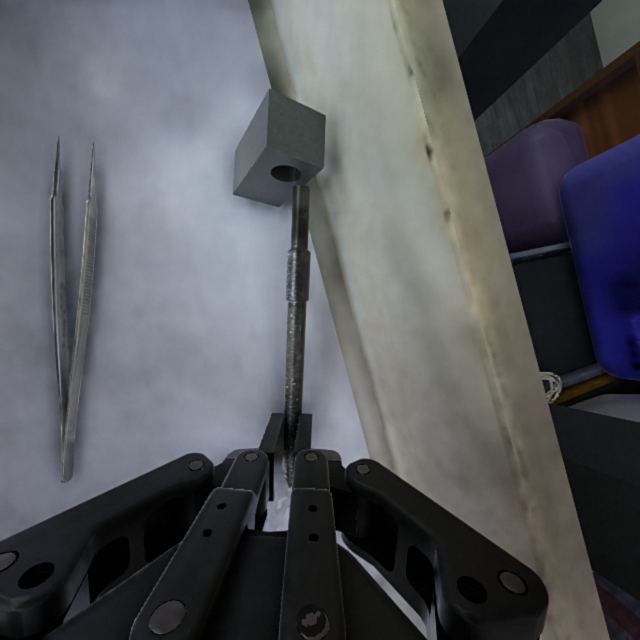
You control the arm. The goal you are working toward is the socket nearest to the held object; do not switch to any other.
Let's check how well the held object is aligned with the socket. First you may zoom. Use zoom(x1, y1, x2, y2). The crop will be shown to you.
zoom(240, 130, 350, 240)
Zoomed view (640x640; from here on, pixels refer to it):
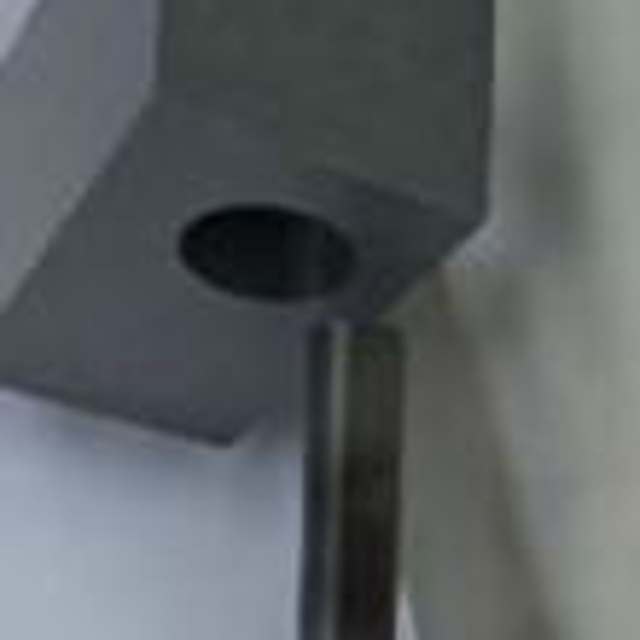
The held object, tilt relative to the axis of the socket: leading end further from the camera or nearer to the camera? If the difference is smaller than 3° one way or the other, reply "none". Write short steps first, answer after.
If it were straight, the held object would be seen about 63° from end-on
It's seen about 72° from end-on
Its back end leans 72 - 63 = 9° further from the camera, so its leading end points nearer to the camera
Final answer: Nearer
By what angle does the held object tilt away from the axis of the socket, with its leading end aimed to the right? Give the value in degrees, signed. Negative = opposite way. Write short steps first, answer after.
Leading end at (358, 336)
10 mm back along its center line: (353, 461)
If it were straight, that would be at (354, 455)
The difference has a component of 0.3 px to the right
At about 12.25 px/mm, that's 0.3 / 12.25 = 0.0 mm
Its back end leans asin(0.0 / 10) = 0° that way
Final answer: 0
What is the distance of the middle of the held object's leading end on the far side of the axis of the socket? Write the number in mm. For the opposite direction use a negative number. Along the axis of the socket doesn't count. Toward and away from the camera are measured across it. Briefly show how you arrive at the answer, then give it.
Leading end at (358, 336), socket at (268, 255)
Gap along the axis ≈ 2.9 mm
Pushed straight in, it lands at (360, 302)
Its miss has a component of 38.7 px further from the camera
Scale that way ≈ 6.51 px/mm
Offset = 38.7 / 6.51 = 5.9 mm
Final answer: 5.9
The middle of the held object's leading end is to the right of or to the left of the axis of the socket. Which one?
Right
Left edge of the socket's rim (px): (177, 247)
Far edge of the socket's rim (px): (269, 301)
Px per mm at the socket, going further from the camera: 6.8
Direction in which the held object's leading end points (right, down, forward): [0.05, -1.00, -0.08]
